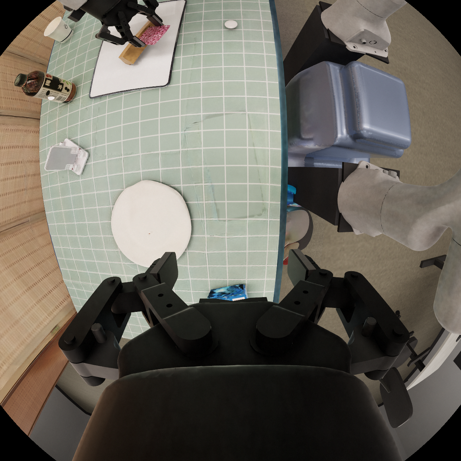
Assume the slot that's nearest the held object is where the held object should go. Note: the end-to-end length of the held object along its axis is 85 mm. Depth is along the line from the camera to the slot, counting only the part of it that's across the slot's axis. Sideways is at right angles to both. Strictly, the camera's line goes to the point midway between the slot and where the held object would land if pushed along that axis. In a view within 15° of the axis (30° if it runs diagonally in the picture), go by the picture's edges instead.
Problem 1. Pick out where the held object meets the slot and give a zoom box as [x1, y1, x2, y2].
[100, 0, 200, 100]
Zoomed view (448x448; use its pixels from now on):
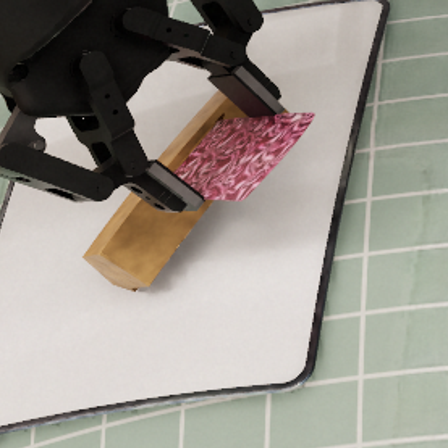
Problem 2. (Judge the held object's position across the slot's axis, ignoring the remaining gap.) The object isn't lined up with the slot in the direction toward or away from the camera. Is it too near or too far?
Too near
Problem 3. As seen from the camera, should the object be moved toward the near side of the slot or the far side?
far
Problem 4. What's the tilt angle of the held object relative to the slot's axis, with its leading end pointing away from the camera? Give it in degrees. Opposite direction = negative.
-1
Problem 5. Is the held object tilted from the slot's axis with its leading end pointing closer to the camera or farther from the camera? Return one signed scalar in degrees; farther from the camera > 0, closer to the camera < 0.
-1
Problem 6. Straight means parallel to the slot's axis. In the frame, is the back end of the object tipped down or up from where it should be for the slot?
down
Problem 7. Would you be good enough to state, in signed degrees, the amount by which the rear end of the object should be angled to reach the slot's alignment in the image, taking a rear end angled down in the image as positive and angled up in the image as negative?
-7°
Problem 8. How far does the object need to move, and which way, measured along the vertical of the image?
1.9 mm toward the top
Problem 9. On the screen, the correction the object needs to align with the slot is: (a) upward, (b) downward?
(a) upward
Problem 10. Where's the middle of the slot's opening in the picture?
[192, 153]
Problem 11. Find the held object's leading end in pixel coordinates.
[184, 159]
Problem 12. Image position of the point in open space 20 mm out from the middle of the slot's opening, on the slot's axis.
[211, 149]
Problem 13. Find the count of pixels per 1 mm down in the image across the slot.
1.7
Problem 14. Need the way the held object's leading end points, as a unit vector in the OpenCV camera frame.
[-0.77, -0.60, 0.22]
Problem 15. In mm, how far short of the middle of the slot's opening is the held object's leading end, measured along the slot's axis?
2.9 mm
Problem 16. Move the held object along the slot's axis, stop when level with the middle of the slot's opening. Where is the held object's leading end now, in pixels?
[181, 160]
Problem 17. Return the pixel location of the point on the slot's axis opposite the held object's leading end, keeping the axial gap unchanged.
[195, 153]
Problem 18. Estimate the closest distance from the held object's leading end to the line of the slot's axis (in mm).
6.8 mm
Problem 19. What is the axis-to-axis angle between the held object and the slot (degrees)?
7°
